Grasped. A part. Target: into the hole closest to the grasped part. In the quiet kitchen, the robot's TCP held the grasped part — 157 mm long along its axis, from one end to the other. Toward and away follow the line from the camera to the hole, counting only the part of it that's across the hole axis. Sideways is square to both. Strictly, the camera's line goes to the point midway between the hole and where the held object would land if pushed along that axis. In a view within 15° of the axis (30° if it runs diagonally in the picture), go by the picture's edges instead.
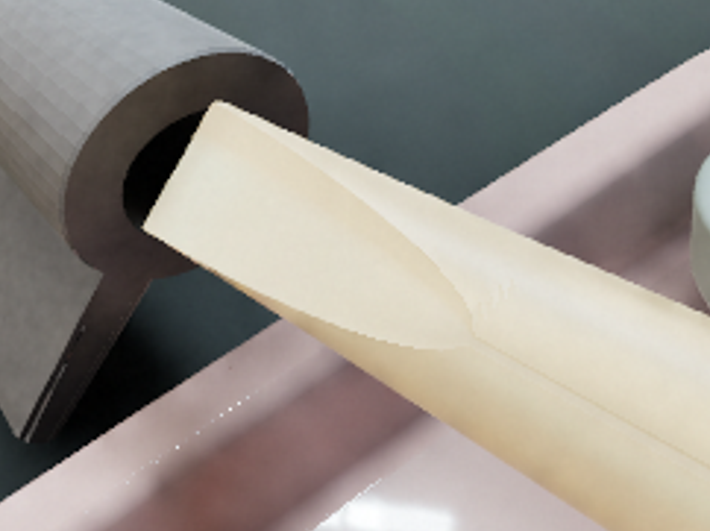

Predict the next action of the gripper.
Swing the part's tail end 8° down in the image and 5° toward the camera, pivoting on its leading end. Shift the part 4.3 mm away from the camera. Then slide it straight in.
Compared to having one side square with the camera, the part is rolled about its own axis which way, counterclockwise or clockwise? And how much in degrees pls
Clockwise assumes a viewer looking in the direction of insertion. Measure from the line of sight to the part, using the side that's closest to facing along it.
Counterclockwise, 8°
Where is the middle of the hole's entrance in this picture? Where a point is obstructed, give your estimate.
(186, 175)
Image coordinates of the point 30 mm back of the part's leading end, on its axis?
(591, 388)
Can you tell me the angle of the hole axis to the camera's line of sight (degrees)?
48°
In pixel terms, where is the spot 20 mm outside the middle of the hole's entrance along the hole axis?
(355, 309)
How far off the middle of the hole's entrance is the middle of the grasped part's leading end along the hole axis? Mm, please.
3.3 mm
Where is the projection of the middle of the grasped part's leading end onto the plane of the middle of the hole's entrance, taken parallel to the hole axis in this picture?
(163, 151)
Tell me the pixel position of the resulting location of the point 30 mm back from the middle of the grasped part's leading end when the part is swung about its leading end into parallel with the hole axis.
(516, 427)
